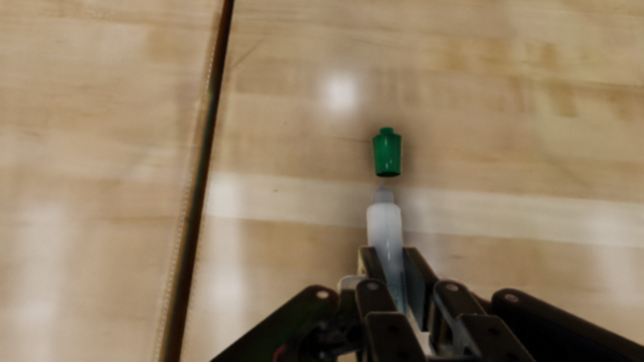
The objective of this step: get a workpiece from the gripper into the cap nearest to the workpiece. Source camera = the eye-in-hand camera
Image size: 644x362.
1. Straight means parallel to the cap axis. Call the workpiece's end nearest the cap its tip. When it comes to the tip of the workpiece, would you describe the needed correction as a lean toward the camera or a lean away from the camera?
Toward
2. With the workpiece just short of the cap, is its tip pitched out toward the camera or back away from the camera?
Back away from the camera
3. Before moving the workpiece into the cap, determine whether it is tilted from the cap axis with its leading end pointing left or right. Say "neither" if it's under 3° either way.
neither
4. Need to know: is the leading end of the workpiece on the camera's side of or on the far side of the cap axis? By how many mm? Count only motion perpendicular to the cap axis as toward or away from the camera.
Can't tell exactly from this view: probably between 7 mm to the camera's side and 4 mm to the far side. I'd look again from closer, or from another side.
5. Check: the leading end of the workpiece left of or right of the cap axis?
left
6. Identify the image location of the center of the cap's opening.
(387, 174)
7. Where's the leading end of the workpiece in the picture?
(381, 182)
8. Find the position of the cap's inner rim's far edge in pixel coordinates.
(387, 177)
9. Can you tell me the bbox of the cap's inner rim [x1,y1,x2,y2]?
[375, 171, 400, 177]
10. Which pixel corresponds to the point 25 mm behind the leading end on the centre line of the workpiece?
(384, 225)
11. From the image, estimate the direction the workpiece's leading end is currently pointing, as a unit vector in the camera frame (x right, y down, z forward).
[0.02, -0.89, 0.45]
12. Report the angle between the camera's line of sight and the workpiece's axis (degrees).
64
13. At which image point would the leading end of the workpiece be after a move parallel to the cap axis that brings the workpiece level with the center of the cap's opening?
(381, 172)
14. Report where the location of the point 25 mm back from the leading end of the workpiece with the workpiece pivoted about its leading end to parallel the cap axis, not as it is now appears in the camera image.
(382, 227)
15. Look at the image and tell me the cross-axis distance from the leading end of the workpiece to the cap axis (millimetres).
6
